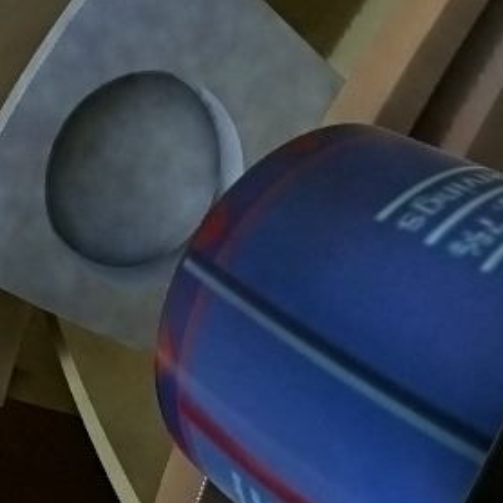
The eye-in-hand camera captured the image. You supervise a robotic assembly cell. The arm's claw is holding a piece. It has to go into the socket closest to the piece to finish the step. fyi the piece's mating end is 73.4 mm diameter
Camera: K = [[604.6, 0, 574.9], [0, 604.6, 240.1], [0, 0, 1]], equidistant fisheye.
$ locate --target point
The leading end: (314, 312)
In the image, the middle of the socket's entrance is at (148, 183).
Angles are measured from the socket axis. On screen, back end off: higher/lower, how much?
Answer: Lower, 11°
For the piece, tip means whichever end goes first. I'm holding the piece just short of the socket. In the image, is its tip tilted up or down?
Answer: Up
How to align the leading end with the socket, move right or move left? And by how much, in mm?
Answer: Left, 0.7 mm
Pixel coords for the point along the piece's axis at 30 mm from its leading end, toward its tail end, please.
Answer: (441, 387)
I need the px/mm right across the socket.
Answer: 2.8
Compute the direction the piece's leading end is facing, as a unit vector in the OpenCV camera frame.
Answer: [-0.88, -0.37, 0.29]
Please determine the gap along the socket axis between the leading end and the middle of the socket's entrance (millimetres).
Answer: 112.8 mm
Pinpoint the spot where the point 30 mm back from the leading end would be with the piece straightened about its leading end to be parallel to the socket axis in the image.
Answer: (416, 382)
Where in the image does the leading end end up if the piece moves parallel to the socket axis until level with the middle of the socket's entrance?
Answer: (150, 182)
